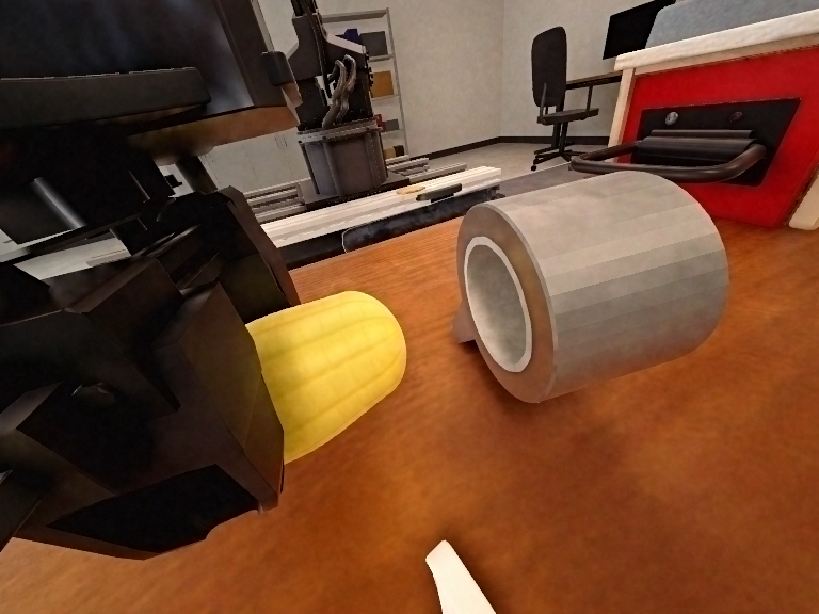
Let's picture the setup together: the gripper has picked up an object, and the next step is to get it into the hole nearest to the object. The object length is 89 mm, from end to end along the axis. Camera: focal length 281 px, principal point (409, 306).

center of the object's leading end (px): (400, 328)
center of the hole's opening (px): (491, 304)
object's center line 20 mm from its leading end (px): (330, 361)
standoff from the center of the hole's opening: 26.2 mm
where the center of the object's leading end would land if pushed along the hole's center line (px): (491, 303)
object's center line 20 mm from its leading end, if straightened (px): (326, 347)
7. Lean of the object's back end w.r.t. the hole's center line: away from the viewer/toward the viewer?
toward
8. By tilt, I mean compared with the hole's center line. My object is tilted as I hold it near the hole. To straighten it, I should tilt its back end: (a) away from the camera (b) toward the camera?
a
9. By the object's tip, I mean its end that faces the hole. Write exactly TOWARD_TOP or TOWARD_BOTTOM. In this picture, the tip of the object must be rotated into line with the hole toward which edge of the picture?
TOWARD_BOTTOM
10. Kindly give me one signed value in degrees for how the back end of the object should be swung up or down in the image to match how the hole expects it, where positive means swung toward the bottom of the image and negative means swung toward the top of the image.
-10°
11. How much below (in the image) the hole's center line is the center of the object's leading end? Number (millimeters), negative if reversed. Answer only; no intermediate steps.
-0.4
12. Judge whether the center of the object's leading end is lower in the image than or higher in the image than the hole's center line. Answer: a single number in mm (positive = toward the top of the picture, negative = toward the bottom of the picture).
+0.4
